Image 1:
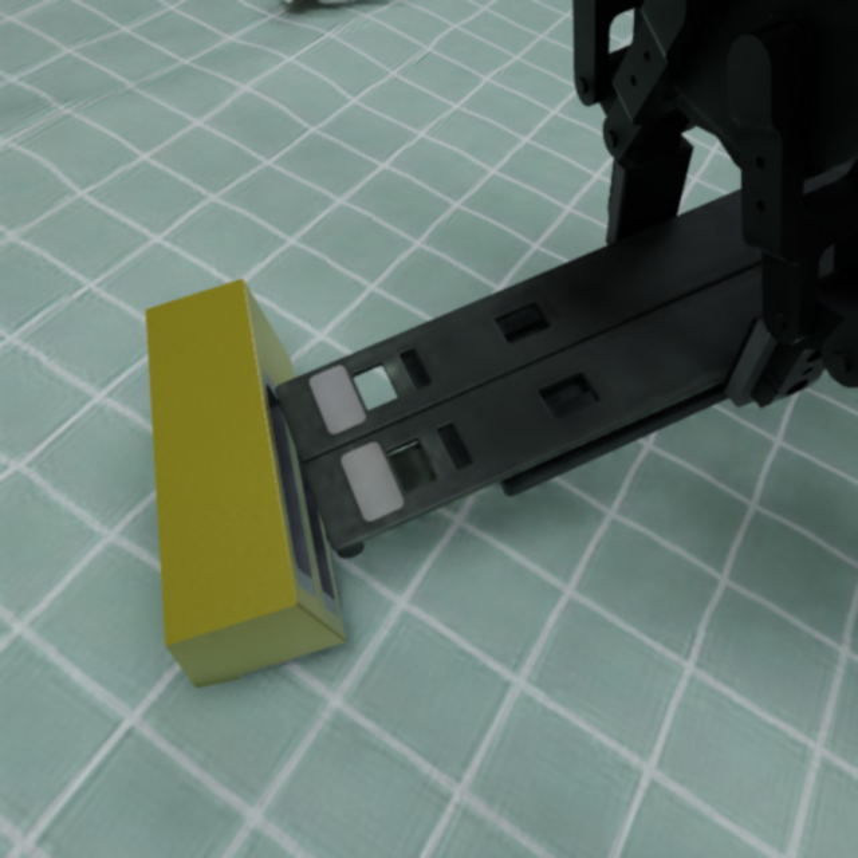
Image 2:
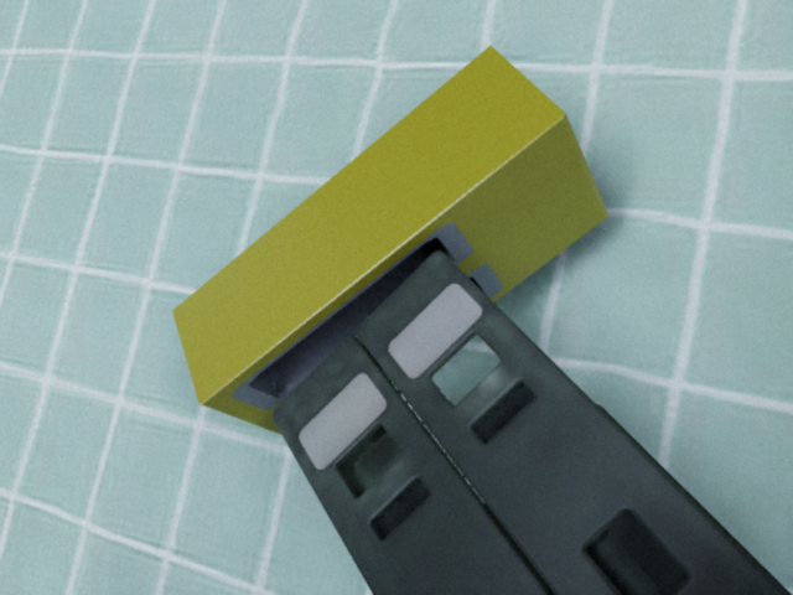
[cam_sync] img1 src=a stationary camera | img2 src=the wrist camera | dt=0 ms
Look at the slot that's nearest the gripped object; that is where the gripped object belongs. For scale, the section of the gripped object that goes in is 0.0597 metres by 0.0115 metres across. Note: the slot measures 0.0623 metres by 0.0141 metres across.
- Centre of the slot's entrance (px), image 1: x=287, y=476
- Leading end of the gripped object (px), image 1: x=305, y=470
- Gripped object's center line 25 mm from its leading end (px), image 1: x=382, y=436
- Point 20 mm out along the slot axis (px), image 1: x=351, y=456
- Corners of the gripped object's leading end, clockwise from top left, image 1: x=273, y=386, x=283, y=402, x=341, y=562, x=333, y=551
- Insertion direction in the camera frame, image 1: [-0.95, 0.30, 0.01]
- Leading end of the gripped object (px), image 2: x=361, y=337
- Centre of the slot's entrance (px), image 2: x=352, y=322
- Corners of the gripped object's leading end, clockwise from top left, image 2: x=269, y=412, x=437, y=247, x=452, y=263, x=291, y=421
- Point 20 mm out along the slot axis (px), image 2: x=382, y=381
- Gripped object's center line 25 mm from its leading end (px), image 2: x=415, y=407
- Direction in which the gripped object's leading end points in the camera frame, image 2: [-0.53, -0.61, 0.60]
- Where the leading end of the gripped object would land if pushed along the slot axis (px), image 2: x=353, y=322
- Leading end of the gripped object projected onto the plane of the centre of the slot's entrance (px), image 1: x=288, y=475
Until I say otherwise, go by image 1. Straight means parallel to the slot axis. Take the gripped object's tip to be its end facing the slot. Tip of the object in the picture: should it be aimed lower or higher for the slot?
higher
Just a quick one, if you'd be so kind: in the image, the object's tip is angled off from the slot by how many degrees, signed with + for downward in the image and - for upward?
+6.1°
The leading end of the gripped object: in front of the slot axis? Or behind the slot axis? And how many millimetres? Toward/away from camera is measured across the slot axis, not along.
0.4 mm behind
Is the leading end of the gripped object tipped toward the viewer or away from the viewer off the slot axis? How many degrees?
5.2° toward
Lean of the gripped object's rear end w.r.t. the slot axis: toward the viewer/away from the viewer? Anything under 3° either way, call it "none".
Away
